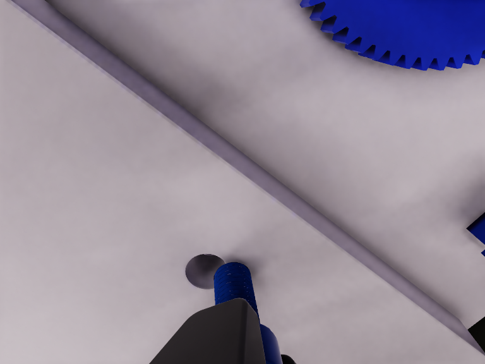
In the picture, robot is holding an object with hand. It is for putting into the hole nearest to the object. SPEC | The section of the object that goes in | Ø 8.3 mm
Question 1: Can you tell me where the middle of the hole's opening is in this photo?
(206, 272)
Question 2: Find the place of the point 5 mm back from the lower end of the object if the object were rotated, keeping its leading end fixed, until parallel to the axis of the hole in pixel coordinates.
(232, 291)
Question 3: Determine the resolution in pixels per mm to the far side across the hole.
3.7
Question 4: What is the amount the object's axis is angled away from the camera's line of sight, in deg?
37°
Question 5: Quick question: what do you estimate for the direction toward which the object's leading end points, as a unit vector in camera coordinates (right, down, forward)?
[-0.09, -0.39, 0.92]
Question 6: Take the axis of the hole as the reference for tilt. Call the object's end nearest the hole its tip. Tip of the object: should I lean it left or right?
Right.
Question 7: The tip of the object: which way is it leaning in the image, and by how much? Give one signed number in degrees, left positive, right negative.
4°
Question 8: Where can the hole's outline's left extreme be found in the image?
(185, 271)
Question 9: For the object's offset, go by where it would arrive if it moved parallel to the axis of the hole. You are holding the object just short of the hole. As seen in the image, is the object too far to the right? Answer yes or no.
Yes
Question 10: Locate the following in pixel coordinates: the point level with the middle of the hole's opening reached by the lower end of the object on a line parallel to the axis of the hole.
(232, 272)
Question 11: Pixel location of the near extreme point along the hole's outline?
(207, 254)
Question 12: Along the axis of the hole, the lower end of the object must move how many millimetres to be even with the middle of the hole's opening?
1 mm
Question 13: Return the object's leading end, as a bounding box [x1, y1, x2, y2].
[213, 260, 250, 291]
